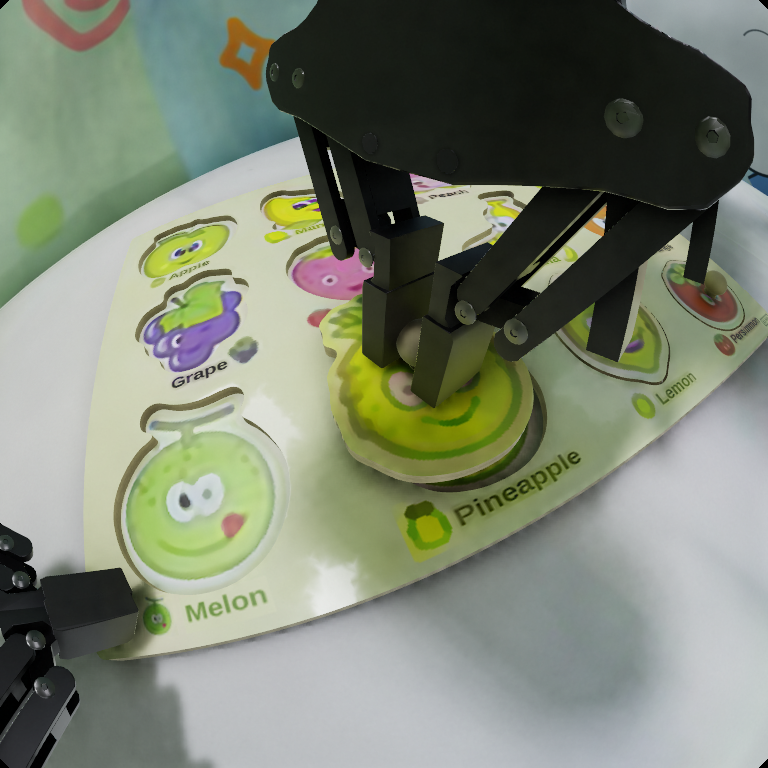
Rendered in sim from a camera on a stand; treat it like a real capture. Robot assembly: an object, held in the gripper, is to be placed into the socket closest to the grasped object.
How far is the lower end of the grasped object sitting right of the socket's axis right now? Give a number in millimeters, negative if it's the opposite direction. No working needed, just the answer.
-7

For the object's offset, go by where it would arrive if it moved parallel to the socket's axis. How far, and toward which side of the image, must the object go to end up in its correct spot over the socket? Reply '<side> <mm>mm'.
right 7mm

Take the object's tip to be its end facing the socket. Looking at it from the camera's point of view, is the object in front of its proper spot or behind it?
front

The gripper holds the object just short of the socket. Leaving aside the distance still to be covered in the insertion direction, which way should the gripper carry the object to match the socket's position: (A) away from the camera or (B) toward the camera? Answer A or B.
A

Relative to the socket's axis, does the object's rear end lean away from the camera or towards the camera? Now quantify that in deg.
1° away

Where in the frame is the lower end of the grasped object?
(417,369)

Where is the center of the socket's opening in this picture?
(442,382)

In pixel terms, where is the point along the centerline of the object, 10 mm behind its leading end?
(418,342)

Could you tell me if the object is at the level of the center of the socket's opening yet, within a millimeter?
No

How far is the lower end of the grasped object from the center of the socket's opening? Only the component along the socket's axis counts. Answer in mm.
7 mm

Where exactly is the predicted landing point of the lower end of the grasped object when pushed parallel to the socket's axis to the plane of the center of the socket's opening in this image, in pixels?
(417,385)
